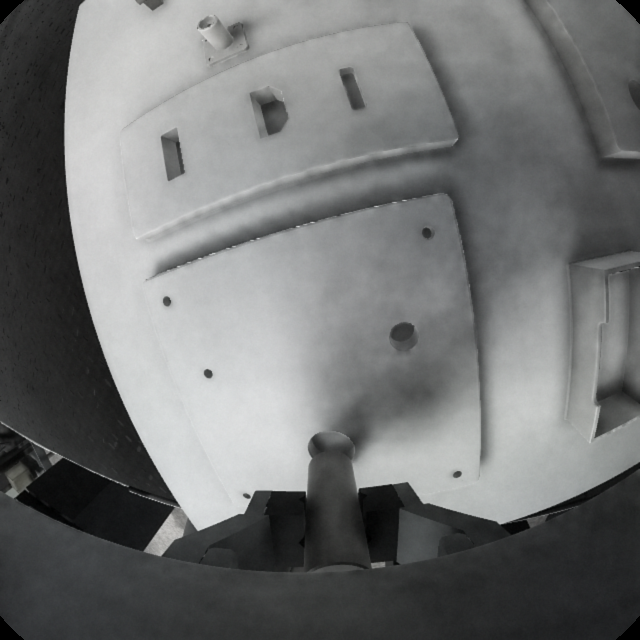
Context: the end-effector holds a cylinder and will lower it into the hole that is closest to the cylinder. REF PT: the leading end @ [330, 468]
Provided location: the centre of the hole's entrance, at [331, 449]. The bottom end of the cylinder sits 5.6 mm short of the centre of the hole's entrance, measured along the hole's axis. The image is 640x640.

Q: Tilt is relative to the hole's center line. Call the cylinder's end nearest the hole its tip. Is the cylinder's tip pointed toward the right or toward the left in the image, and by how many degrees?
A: Toward the left, 8°
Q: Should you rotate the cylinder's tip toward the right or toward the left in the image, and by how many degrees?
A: Toward the right, 8°
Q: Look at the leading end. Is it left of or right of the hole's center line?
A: right
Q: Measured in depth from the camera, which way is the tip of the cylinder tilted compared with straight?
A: Away from the camera
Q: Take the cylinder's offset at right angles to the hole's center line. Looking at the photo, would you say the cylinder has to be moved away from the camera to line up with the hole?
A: No
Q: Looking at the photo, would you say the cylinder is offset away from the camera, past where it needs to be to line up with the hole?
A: Yes
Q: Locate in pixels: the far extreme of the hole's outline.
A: [328, 466]
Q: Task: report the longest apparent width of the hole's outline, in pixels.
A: 47 px
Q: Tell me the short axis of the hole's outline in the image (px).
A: 35 px
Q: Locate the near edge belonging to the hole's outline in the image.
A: [334, 431]
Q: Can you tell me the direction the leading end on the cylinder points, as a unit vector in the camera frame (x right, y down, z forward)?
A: [-0.01, -0.12, 0.99]
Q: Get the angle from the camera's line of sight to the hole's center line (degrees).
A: 39 deg
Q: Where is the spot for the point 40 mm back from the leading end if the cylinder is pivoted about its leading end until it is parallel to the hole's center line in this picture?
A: [311, 561]
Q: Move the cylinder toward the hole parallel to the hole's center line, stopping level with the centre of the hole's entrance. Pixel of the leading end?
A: [332, 458]
